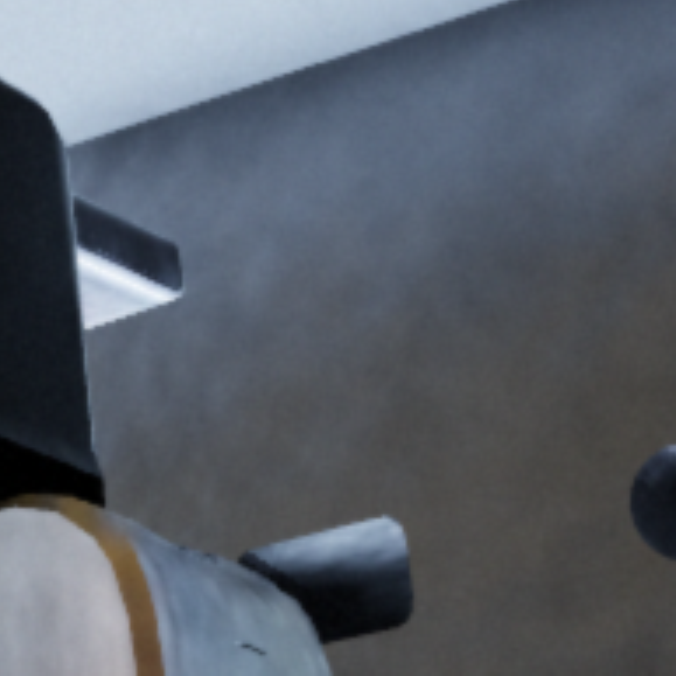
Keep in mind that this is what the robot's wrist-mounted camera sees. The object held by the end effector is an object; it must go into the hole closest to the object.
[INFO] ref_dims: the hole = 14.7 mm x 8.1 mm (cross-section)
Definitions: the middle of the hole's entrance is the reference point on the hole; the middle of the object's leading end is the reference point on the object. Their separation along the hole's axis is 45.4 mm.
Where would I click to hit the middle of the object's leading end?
[116, 292]
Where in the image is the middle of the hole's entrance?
[321, 587]
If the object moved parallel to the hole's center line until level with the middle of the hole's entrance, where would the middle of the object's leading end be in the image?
[419, 514]
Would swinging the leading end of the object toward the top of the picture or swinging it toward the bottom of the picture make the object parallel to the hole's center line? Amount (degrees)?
7.1° down
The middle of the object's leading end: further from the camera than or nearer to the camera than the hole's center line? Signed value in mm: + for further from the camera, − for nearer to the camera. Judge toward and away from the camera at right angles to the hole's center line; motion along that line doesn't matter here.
-4.1
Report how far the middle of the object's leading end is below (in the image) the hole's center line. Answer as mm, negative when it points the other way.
-8.4
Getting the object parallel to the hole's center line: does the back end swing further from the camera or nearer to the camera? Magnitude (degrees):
3.7° further
